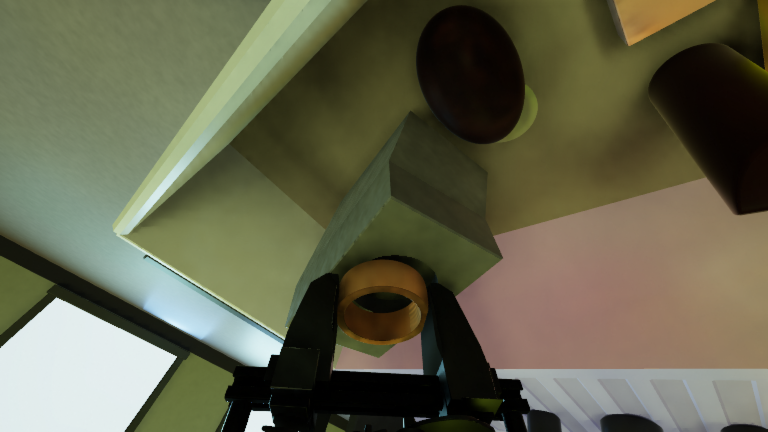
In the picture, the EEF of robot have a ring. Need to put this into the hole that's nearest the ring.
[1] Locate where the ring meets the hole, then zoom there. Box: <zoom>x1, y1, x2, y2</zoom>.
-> <zoom>270, 210, 450, 390</zoom>
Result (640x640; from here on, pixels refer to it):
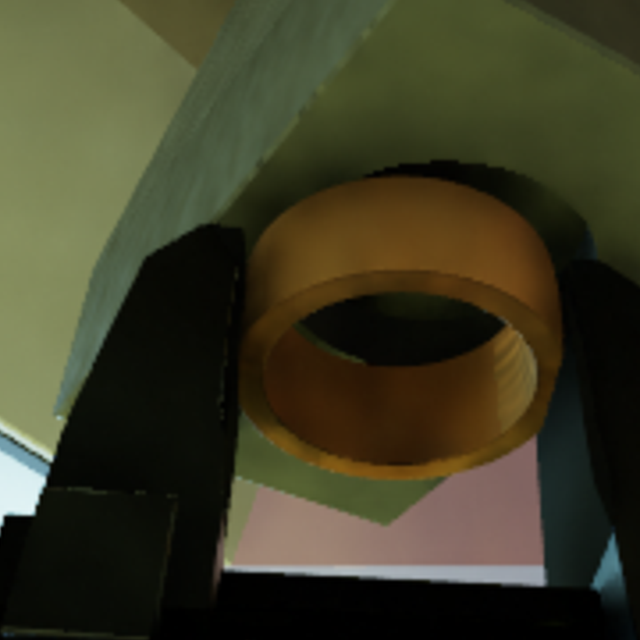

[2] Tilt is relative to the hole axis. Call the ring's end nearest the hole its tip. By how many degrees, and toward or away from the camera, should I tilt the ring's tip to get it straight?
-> 1.8 degrees, toward the camera.

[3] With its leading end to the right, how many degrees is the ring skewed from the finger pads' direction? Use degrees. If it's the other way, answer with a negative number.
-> -0.3

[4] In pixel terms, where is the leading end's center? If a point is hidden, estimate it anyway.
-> (399, 287)

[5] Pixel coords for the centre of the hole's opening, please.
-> (438, 275)

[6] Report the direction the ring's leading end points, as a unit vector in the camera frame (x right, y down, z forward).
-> [-0.01, -0.58, 0.82]

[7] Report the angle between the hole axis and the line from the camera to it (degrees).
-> 50.3

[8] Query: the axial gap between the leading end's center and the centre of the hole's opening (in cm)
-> 0.19

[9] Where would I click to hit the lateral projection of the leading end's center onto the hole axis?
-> (439, 287)

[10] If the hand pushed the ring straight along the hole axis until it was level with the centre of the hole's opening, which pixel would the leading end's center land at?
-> (399, 275)
